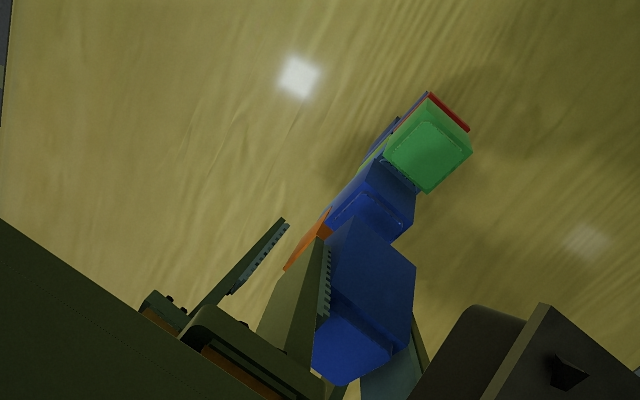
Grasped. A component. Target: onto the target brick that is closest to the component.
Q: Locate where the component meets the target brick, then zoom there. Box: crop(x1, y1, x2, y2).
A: crop(190, 100, 490, 400)
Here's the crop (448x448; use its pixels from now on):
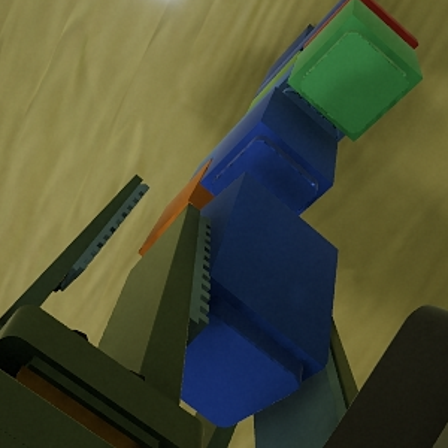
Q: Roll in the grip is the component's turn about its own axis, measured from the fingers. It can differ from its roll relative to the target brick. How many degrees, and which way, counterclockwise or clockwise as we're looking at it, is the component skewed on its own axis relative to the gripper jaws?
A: 2.4 degrees clockwise
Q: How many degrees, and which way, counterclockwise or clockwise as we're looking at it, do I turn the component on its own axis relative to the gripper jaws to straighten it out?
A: 2.4 degrees counterclockwise
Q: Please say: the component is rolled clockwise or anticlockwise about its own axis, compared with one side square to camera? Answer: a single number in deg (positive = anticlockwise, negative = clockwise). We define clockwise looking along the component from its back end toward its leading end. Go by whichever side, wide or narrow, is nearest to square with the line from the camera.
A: -29.5
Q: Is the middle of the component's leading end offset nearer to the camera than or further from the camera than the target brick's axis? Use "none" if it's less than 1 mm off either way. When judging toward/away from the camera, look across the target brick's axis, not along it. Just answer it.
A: nearer
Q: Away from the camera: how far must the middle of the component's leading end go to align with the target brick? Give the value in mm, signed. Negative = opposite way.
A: 6
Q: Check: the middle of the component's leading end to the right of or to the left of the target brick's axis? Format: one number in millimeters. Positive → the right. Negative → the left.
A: 2
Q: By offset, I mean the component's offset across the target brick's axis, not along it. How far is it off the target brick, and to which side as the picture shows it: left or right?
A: 2 mm to the right
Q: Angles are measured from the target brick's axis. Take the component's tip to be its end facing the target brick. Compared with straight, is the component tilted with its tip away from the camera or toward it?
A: It's tilted with its tip toward the camera.
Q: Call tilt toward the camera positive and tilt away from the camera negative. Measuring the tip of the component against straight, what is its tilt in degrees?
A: +8.2°
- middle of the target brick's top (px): [262, 190]
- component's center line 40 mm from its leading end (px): [218, 361]
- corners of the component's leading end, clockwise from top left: [169, 236], [245, 170], [339, 249], [256, 305]
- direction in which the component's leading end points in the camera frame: [0.25, -0.51, 0.83]
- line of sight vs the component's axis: 40.4°
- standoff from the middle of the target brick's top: 41 mm
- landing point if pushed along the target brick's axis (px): [272, 177]
